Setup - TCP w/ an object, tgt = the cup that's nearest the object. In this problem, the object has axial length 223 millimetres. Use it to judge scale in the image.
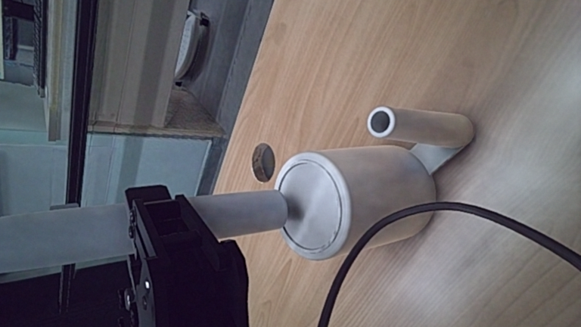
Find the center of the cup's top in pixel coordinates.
[306, 205]
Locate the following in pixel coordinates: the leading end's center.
[278, 208]
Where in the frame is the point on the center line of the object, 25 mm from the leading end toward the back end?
[239, 213]
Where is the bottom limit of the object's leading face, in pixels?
[281, 228]
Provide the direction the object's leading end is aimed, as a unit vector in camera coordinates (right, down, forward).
[0.85, -0.03, 0.52]
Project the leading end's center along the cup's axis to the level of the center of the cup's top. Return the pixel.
[291, 207]
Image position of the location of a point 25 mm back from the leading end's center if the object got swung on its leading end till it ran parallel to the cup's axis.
[243, 213]
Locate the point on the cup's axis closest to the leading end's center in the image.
[292, 207]
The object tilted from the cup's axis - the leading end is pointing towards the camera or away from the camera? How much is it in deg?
11° towards
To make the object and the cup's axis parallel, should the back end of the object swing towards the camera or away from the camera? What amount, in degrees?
11° towards
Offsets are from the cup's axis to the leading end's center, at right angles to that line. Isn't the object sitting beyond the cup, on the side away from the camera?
Yes
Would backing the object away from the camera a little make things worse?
Yes
